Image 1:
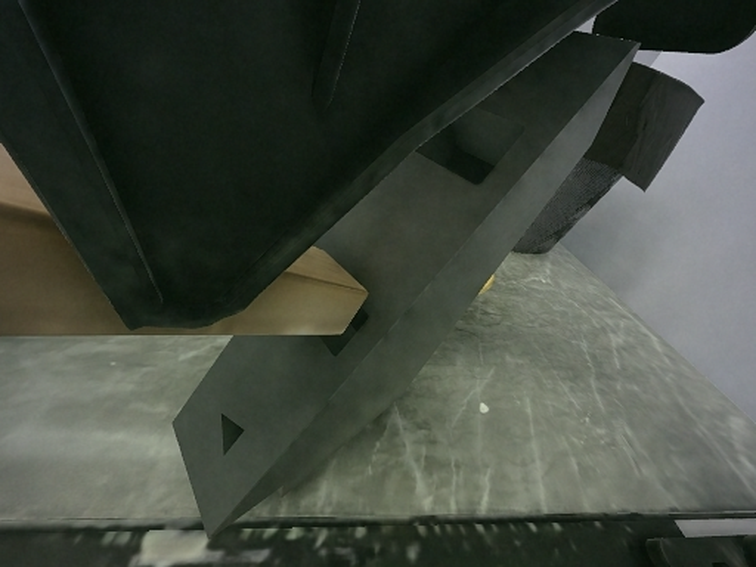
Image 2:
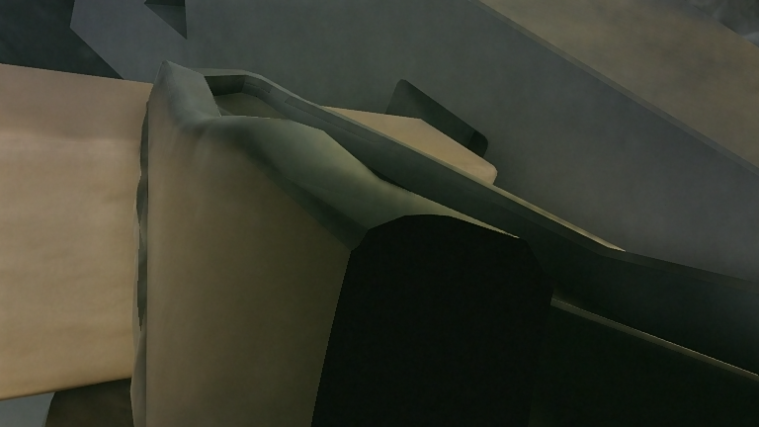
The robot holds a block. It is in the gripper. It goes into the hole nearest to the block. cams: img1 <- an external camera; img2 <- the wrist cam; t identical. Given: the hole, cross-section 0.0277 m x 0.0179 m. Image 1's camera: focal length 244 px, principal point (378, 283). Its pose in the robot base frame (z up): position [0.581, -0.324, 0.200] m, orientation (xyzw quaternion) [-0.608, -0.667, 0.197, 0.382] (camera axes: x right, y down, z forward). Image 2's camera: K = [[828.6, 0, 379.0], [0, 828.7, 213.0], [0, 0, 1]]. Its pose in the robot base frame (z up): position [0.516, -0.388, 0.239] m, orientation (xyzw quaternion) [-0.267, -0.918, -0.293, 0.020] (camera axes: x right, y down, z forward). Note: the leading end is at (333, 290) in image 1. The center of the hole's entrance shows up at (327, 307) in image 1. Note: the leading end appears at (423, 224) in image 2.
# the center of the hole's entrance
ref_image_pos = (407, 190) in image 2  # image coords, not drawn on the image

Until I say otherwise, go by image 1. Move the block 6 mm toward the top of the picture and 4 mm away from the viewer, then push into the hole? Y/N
No. That move goes the wrong way. Tilt the block's back end 7 degrees toward the viewer, pivoting on its leading end. Roll it 4 degrees clockwise, as seen from its back end. Move the block 6 mm toward the bottom of the picture and 4 mm away from the viewer. Then guide it straight in.

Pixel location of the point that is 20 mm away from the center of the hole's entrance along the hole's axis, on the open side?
(279, 303)

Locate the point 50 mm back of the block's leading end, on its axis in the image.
(94, 240)

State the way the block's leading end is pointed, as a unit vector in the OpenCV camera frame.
[0.55, 0.17, 0.82]

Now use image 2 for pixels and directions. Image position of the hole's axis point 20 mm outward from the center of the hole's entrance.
(305, 206)

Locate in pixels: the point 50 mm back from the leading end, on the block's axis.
(82, 230)

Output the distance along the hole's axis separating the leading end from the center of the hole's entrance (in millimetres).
4 mm

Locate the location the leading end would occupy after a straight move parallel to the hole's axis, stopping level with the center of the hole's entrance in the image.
(441, 220)

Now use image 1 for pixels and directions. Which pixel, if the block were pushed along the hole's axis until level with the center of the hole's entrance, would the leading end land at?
(340, 291)
